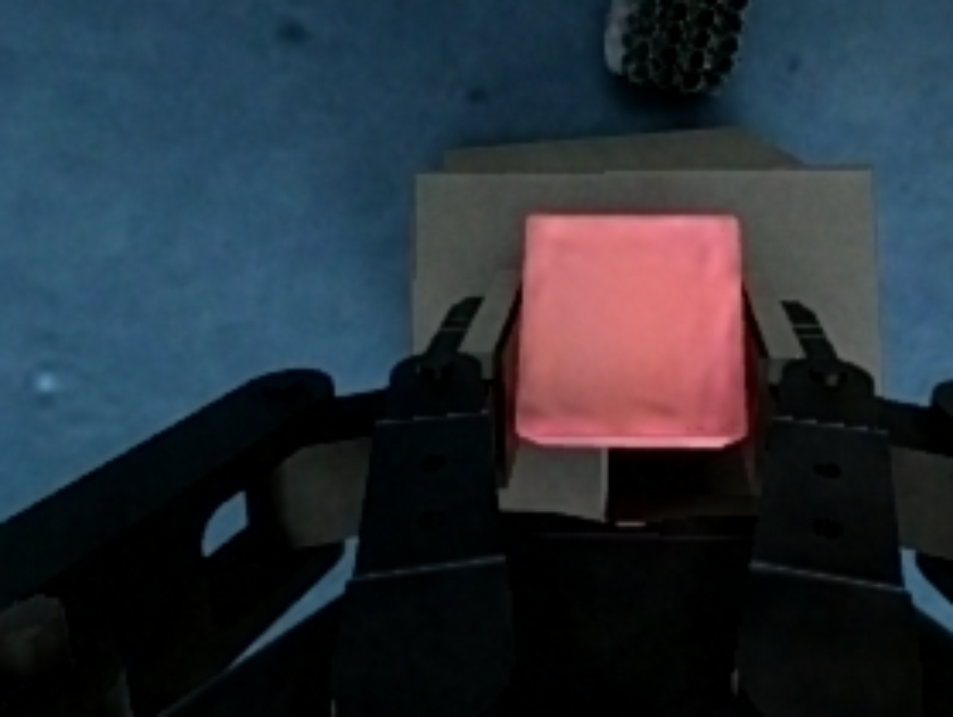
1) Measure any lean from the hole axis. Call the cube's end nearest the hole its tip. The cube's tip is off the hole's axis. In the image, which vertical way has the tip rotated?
Down
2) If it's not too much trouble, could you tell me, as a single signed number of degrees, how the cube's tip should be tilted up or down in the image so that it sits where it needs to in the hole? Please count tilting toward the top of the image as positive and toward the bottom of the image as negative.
+13°
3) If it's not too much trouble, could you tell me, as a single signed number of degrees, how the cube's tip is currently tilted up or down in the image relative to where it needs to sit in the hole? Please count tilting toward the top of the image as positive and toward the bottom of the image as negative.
-13°
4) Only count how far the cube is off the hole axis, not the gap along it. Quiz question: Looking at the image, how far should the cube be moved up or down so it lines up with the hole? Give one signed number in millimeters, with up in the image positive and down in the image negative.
-13.8 mm
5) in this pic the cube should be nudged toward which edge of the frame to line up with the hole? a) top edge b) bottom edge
b
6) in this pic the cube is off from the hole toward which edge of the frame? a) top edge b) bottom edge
a
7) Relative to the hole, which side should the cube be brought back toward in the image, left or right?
Right
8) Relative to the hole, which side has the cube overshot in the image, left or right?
Left
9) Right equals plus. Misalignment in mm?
-13.8 mm
